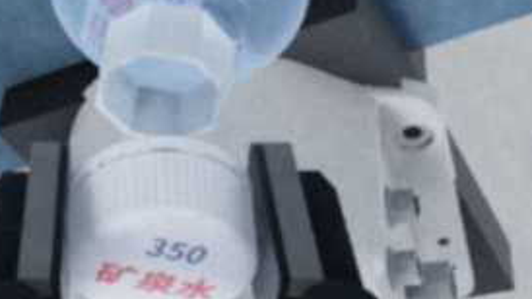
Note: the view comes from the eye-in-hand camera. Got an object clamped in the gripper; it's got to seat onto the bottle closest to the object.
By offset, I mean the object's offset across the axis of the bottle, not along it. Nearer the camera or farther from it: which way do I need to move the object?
Farther from it.
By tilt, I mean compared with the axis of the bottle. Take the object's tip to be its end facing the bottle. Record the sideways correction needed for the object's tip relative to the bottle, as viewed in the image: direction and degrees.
Right, 8°
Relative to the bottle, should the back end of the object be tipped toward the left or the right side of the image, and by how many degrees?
Toward the left side, 8 degrees
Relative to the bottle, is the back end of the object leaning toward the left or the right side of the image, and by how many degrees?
Toward the right side, 8 degrees
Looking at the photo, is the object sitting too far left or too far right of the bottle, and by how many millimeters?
Too far right, 2.2 mm
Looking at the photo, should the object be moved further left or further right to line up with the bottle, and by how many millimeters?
Further left, 2.2 mm
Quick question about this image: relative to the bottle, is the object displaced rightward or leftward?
It's displaced rightward.
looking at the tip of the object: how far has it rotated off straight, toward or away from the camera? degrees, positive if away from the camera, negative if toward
+3°
